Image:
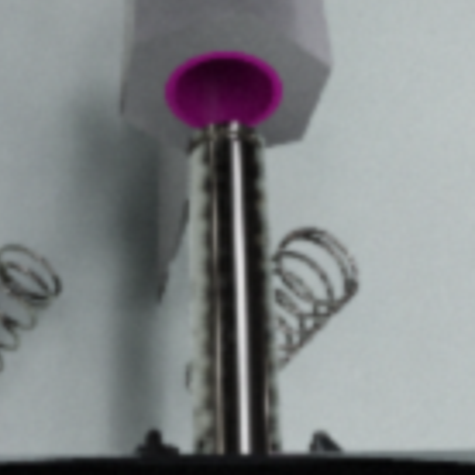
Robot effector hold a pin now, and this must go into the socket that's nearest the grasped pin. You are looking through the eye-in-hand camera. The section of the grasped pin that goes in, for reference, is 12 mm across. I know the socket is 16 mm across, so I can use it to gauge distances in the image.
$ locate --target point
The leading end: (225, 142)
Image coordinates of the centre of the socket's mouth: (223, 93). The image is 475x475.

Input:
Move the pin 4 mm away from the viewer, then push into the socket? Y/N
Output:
No. That move goes the wrong way. Swing the pin's rear end 4° toward the viewer, pivoting on its leading end. Shift the pin 4 mm toward the viewer. Then slide it straight in.
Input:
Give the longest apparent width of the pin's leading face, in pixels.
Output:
76 px
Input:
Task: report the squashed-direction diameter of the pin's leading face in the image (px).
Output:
45 px
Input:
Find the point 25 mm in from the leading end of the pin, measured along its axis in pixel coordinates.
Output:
(231, 280)
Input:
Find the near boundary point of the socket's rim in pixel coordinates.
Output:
(222, 57)
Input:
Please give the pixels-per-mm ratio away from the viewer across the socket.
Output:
4.3
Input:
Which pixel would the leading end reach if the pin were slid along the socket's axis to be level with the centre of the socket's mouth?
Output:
(224, 109)
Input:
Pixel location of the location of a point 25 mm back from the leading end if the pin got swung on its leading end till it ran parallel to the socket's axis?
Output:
(231, 273)
